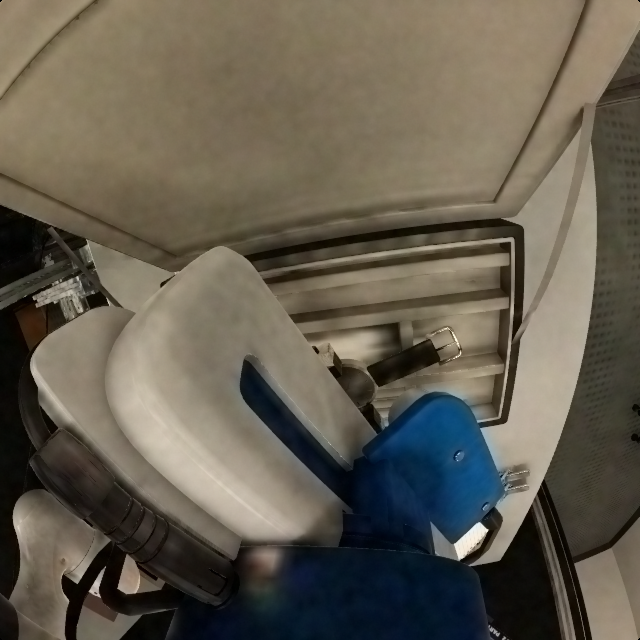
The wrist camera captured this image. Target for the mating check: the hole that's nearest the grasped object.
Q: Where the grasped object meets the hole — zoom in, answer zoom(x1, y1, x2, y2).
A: zoom(250, 230, 440, 420)
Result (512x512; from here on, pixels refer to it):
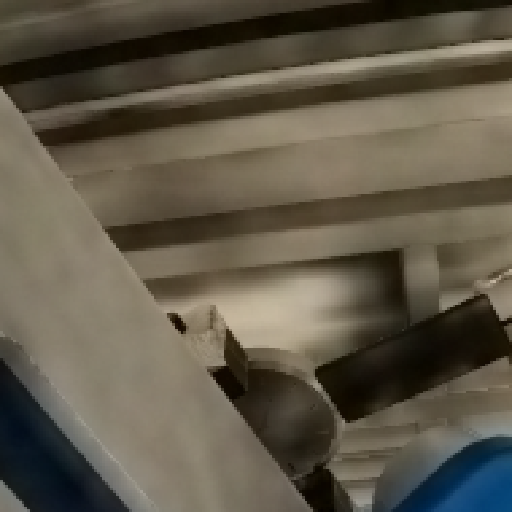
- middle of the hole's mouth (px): (276, 342)
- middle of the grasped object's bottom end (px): (267, 407)
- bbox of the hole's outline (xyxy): [129, 249, 415, 421]
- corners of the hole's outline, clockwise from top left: (129, 281), (402, 249), (415, 398), (166, 421)
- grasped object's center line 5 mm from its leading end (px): (264, 420)
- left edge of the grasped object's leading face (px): (193, 396)
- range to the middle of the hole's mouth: 21.6 cm
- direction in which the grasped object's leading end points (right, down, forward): [0.19, -0.43, 0.88]
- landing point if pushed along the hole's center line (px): (275, 334)

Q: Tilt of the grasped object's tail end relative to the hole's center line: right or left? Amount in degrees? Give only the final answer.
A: left, 2°

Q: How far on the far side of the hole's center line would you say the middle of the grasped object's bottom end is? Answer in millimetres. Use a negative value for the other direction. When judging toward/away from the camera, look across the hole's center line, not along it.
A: -2.2

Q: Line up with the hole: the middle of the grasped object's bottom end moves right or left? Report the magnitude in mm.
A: right, 0.4 mm
